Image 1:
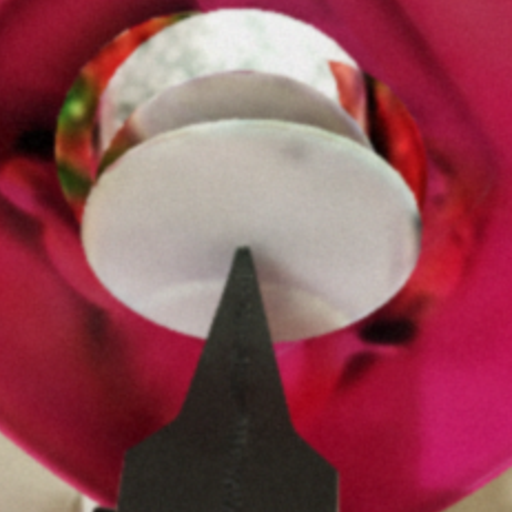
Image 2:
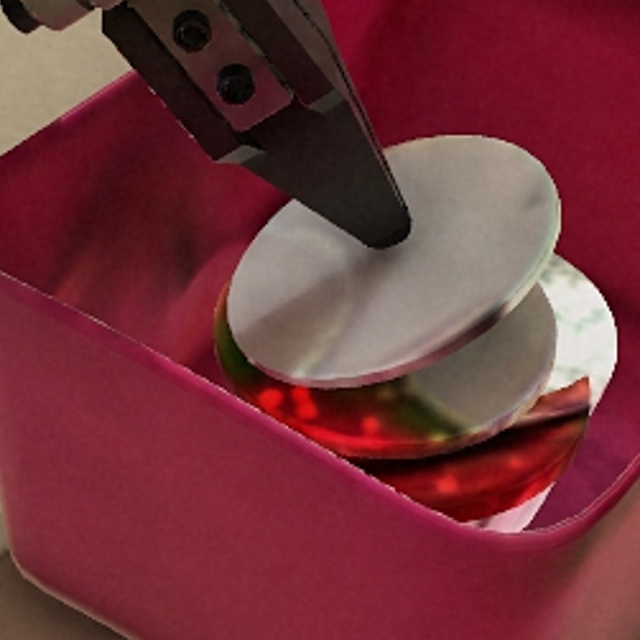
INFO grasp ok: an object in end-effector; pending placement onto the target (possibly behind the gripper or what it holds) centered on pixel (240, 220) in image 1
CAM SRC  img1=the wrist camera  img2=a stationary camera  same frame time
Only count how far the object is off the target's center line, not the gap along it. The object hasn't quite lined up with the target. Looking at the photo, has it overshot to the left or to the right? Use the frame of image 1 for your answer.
It has overshot to the right.

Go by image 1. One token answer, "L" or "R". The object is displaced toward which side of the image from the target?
R

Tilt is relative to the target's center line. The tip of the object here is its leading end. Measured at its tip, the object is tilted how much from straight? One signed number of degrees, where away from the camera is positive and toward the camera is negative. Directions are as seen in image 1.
-21°

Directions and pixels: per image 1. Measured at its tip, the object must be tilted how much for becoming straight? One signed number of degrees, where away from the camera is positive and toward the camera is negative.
+21°

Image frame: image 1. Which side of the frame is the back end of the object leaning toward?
Left

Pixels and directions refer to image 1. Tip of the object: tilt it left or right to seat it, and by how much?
Left by 11°
